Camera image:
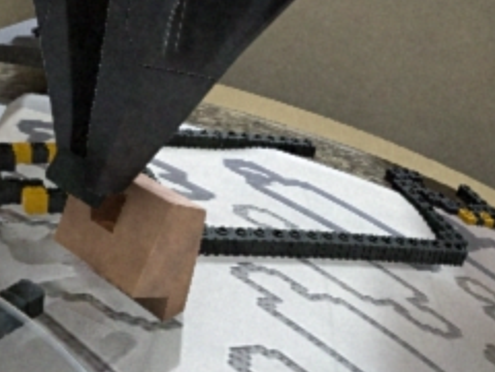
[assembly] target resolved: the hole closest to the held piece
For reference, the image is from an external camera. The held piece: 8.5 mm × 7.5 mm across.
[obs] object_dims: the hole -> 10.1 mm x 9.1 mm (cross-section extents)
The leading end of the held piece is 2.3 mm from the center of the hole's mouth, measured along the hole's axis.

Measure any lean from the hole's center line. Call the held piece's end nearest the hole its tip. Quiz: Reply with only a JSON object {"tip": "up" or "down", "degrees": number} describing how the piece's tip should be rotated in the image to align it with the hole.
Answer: {"tip": "up", "degrees": 15}

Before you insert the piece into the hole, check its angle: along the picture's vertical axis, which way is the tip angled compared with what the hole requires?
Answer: Down

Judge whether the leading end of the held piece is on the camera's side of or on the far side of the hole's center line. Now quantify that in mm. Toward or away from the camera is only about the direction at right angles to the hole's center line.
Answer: 1.7 mm to the far side

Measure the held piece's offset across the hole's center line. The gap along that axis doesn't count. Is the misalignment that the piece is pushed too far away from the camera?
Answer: Yes

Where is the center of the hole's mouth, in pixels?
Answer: [106, 206]

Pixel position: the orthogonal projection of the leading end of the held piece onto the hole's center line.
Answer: [100, 205]

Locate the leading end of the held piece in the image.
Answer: [97, 189]

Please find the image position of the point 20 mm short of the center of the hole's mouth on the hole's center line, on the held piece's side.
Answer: [52, 199]

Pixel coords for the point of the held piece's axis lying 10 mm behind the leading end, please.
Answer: [73, 174]

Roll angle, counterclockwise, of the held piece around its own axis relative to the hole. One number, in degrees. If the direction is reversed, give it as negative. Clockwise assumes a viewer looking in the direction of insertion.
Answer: -3

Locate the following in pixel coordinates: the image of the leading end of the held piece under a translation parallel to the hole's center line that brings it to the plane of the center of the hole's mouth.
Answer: [102, 190]
